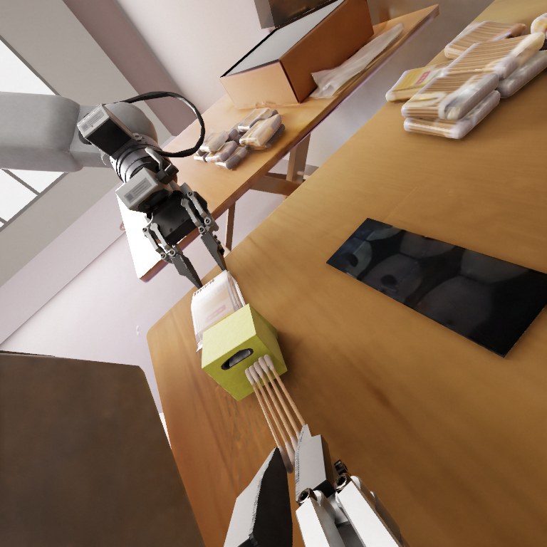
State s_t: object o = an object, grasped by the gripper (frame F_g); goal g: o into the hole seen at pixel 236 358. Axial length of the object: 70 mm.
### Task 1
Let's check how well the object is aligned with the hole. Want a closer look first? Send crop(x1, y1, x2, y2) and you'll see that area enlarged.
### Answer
crop(160, 320, 310, 470)
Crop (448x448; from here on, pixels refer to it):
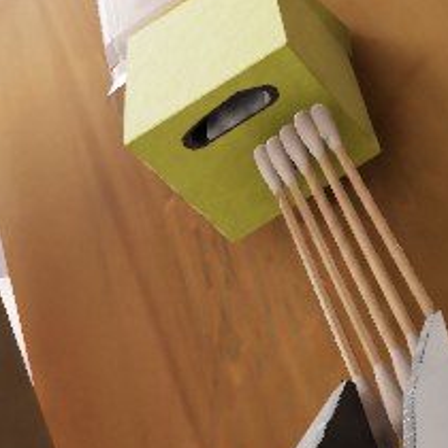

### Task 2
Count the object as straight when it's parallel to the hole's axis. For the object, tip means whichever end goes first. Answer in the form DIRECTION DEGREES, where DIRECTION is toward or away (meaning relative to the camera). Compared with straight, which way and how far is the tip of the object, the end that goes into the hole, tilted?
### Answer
toward 6

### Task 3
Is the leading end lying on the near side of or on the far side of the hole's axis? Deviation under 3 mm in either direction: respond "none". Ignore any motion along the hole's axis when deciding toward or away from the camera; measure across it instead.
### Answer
far side

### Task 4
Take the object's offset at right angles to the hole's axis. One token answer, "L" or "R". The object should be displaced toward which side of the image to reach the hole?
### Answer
L

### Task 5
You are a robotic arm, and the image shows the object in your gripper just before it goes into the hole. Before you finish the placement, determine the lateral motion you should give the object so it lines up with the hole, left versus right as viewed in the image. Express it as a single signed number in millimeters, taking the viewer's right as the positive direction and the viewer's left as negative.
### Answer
-13 mm

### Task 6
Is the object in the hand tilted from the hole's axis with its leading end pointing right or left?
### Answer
left

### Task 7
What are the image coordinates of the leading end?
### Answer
(285, 125)

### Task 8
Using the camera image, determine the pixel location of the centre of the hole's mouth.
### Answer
(228, 114)

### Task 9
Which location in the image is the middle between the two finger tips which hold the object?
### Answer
(397, 360)

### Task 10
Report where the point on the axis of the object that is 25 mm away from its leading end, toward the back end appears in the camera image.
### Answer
(327, 211)

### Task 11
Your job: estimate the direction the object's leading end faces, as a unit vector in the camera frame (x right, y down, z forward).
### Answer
[-0.40, -0.47, 0.79]

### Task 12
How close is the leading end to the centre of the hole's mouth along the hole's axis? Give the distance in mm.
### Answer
3 mm

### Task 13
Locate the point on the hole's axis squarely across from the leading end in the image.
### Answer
(229, 123)

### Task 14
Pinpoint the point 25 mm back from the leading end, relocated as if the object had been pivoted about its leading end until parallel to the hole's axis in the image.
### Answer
(303, 210)

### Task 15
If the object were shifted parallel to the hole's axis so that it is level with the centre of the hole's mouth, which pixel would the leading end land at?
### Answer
(283, 116)
